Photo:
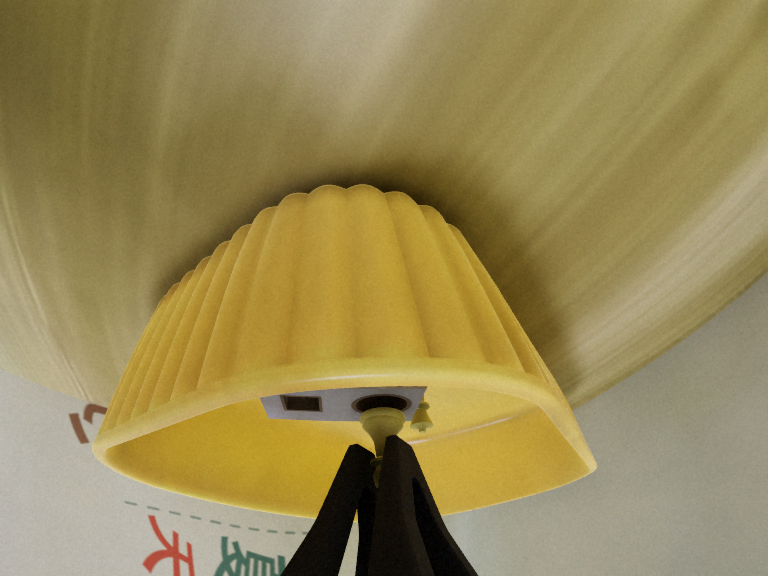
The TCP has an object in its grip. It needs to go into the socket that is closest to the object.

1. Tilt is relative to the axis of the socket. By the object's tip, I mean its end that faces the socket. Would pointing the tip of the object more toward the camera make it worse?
No
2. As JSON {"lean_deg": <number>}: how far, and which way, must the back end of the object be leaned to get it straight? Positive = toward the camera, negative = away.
{"lean_deg": -5.8}
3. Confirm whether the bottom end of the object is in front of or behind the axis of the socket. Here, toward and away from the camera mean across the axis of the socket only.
Behind
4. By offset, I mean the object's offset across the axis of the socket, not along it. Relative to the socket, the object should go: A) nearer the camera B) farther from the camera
A
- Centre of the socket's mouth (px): (381, 405)
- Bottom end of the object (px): (382, 416)
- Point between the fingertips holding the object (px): (380, 444)
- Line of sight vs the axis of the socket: 67.6°
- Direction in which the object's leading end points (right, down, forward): [-0.05, -0.70, 0.72]
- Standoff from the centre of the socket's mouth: 2.9 mm
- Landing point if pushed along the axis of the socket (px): (382, 409)
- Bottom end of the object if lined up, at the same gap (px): (381, 412)
